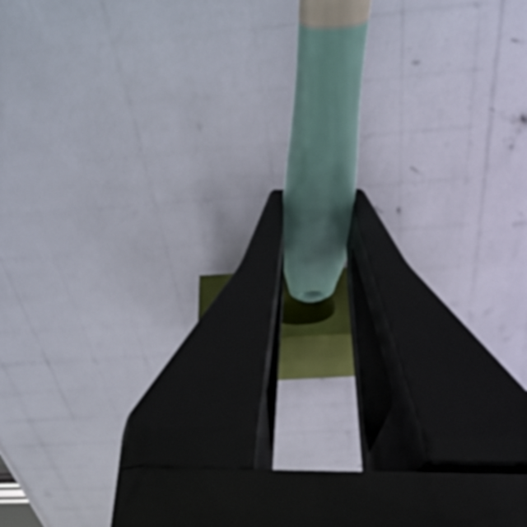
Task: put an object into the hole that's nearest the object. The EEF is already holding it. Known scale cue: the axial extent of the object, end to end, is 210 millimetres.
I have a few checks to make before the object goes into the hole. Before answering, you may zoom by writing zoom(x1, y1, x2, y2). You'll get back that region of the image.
zoom(190, 160, 420, 390)
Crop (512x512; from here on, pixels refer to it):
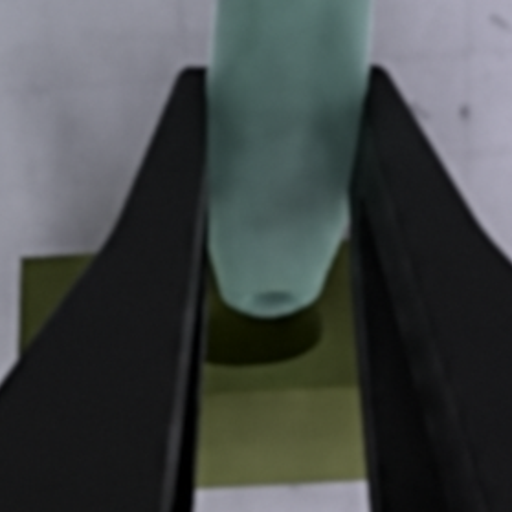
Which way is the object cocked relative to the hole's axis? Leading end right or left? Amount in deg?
0 degrees
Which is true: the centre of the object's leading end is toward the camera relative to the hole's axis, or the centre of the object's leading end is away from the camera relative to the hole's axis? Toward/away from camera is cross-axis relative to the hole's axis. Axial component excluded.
Away
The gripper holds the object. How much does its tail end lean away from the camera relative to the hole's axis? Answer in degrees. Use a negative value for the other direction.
-2
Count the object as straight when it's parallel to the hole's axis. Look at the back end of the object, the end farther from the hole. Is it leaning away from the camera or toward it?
Toward it
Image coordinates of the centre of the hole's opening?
x=247, y=329
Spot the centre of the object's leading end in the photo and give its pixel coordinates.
x=268, y=306
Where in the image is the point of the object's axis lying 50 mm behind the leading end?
x=284, y=121
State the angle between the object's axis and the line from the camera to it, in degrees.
25 degrees
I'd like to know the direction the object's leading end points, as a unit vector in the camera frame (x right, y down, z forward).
[0.04, 0.48, 0.88]
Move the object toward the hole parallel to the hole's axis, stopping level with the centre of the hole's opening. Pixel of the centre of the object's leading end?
x=267, y=317
